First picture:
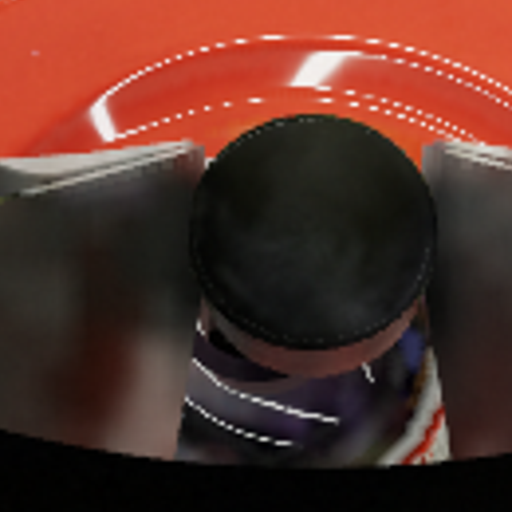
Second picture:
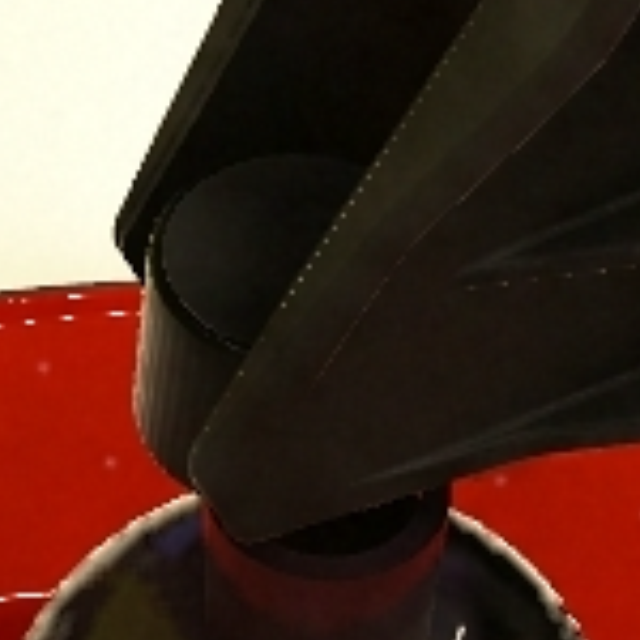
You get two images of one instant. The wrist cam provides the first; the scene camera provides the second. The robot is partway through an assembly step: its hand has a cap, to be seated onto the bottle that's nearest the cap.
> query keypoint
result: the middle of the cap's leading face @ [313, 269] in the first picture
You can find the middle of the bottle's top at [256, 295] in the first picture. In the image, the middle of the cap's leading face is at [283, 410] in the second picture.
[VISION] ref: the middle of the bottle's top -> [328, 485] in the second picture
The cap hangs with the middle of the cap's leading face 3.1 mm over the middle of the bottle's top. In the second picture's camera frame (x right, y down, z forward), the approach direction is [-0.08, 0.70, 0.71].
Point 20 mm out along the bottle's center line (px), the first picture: [247, 253]
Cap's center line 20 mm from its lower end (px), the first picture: [313, 224]
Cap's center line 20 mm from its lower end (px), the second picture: [295, 254]
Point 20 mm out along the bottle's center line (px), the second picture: [338, 332]
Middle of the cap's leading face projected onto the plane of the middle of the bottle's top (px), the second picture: [281, 433]
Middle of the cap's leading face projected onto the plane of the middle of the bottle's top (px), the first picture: [313, 276]
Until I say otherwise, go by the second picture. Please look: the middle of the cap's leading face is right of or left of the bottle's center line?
Left
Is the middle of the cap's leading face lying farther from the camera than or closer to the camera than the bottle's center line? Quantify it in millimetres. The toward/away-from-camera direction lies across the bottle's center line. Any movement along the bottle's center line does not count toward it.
Farther, 5.9 mm
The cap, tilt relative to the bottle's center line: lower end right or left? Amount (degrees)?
Left, 1°
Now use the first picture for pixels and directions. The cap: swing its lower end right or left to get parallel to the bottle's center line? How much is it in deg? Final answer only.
0°
